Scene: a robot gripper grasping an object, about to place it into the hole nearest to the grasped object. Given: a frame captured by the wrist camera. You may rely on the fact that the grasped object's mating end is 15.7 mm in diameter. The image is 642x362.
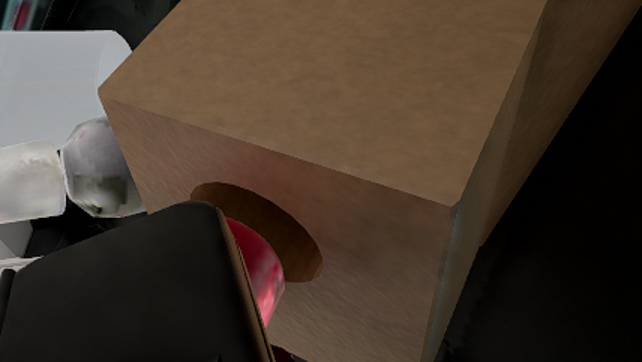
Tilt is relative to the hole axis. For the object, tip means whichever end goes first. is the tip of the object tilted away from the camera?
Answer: yes

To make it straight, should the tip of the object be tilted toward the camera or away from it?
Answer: The tip should be tilted 9° toward the camera.

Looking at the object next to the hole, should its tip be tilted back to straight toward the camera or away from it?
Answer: Its tip should be tilted back toward the camera.

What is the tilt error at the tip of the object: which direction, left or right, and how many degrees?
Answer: Right, 3°

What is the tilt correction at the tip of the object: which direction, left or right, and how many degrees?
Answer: Left, 3°
